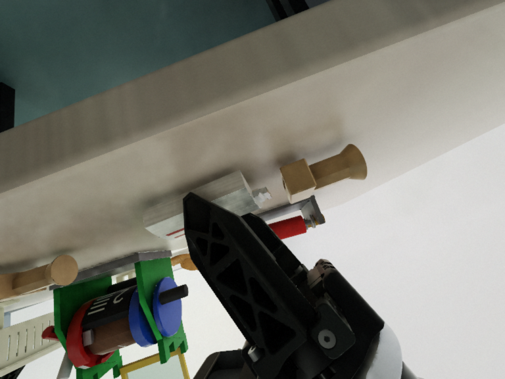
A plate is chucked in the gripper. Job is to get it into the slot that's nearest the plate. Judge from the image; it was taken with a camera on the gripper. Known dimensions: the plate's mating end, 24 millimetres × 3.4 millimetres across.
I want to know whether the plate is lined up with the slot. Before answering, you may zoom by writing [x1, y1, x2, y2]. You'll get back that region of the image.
[140, 80, 350, 290]
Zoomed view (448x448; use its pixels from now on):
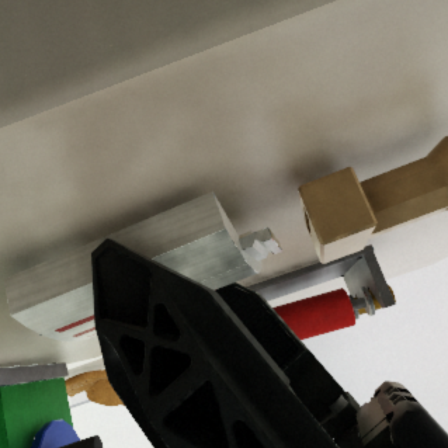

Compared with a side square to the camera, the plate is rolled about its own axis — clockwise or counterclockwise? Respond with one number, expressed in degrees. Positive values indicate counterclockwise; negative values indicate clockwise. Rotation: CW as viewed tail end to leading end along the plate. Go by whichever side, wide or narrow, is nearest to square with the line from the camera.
12

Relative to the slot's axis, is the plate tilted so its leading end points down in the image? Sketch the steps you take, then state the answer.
Leading end at (276, 240)
50 mm back along its center line: (123, 300)
If it were straight, that would be at (120, 296)
The difference has a component of 4.3 px down in the image
At about 3.29 px/mm, that's 4.3 / 3.29 = 1.3 mm
Its tail end leans asin(1.3 / 50) = 1° that way, so its leading end points up in the image
Answer: No

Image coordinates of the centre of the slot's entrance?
(307, 222)

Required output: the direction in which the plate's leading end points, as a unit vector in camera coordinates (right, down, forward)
[0.92, -0.37, -0.13]

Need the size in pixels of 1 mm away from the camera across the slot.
0.2

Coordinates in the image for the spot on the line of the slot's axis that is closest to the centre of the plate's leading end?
(274, 234)

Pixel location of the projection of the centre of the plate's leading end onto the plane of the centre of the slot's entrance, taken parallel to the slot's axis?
(309, 227)
